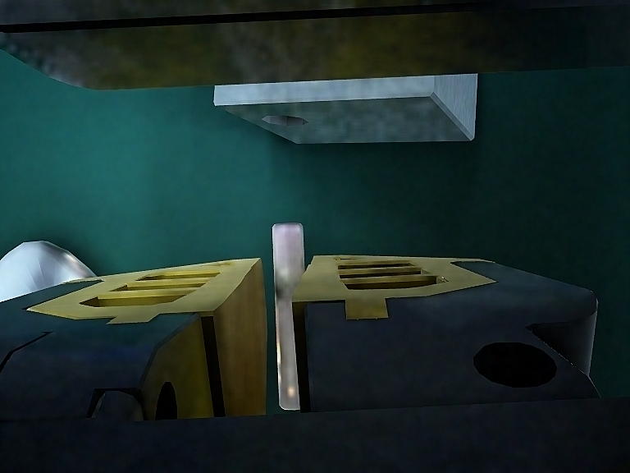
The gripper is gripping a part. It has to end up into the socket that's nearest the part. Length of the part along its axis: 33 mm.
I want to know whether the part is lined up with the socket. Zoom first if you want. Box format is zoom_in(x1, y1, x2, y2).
zoom_in(120, 30, 490, 400)
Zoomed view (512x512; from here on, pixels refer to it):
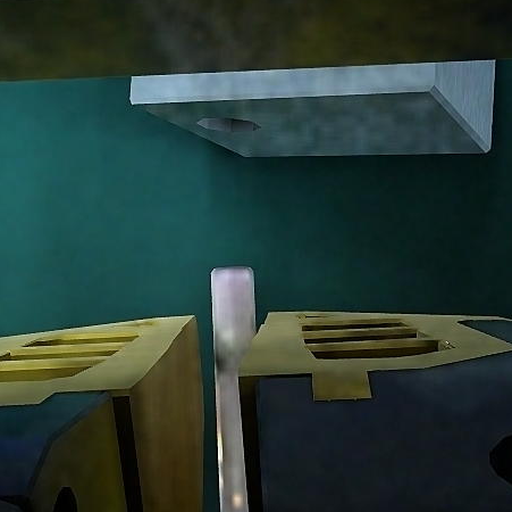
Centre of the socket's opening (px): x=228, y=125
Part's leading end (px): x=232, y=268
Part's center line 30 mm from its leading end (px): x=241, y=498
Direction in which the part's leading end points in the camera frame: [-0.04, -1.00, 0.06]
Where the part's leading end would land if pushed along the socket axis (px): x=241, y=123
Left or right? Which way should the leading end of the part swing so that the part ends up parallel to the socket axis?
Right
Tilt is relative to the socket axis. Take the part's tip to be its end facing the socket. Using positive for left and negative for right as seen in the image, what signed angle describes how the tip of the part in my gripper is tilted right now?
6°
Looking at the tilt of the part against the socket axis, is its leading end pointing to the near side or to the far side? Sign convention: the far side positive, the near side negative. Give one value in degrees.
1
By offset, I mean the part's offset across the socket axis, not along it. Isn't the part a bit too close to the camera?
Yes
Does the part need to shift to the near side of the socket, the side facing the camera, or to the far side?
far
